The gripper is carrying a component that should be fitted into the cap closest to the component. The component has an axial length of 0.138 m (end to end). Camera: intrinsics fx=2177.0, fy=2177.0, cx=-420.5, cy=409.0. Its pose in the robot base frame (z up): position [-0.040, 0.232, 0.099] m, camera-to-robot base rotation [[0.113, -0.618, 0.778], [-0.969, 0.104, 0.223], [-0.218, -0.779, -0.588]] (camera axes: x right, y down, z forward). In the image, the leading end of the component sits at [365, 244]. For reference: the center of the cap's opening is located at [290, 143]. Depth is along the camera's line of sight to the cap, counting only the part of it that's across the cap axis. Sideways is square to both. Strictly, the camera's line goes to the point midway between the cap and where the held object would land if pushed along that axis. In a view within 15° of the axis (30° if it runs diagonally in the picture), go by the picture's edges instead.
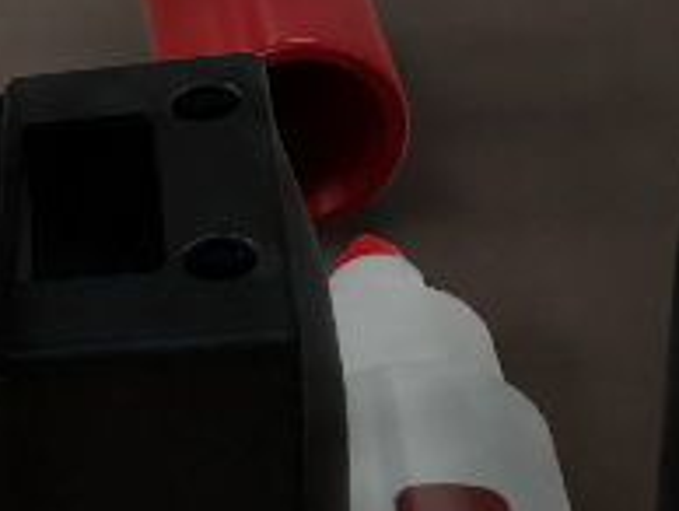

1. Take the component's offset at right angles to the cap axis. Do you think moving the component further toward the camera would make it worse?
No
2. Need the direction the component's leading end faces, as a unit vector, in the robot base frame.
[1.00, -0.06, -0.01]
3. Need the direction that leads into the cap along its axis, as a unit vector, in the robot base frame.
[1.00, 0.00, 0.00]
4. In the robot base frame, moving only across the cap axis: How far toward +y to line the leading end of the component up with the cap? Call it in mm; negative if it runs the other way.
+3
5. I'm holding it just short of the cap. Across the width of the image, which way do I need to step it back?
To the left.
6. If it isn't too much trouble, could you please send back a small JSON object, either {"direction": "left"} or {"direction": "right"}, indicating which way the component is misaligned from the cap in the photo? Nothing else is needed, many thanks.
{"direction": "right"}
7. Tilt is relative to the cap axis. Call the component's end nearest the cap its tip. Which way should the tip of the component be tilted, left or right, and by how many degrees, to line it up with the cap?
Left, 3 degrees
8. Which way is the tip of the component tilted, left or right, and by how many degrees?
Right, 3 degrees
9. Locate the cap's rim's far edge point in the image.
[312, 217]
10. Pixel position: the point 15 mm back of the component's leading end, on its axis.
[388, 374]
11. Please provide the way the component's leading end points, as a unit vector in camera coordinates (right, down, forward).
[0.18, -0.61, 0.77]
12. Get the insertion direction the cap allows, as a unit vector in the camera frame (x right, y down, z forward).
[0.11, -0.62, 0.78]
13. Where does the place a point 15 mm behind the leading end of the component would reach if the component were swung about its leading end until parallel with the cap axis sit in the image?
[404, 375]
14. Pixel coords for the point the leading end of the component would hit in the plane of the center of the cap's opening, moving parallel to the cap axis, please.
[339, 157]
